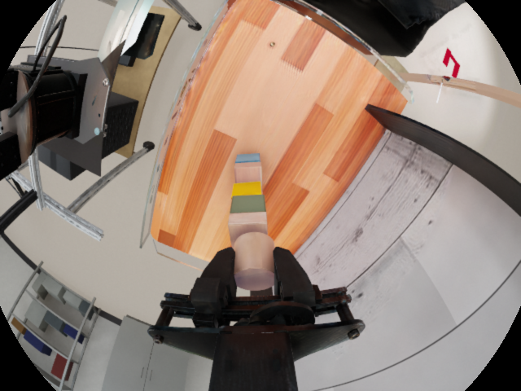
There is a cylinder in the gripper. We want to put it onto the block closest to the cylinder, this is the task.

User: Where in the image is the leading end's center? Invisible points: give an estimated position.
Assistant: (254, 245)
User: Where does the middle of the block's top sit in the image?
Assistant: (248, 238)
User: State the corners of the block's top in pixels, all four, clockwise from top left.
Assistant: (227, 224), (267, 222), (268, 250), (232, 251)
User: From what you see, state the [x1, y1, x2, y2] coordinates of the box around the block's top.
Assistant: [227, 222, 268, 251]
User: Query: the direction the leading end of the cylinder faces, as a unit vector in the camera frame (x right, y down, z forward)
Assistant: [-0.03, -0.57, 0.82]
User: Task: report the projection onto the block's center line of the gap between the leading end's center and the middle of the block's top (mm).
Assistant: 11.1 mm
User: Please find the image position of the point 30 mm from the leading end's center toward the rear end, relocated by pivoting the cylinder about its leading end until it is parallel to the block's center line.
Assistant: (254, 278)
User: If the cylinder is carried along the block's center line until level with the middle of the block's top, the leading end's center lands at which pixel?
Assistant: (254, 235)
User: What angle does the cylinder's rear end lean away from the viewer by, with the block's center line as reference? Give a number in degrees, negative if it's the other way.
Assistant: 4
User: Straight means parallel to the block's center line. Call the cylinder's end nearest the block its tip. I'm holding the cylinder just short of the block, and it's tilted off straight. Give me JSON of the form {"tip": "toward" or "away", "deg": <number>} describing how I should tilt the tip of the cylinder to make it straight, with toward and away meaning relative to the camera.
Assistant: {"tip": "away", "deg": 4}
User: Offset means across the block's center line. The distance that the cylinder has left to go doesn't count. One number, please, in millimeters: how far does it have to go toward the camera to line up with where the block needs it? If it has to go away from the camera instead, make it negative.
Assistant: -3.1 mm
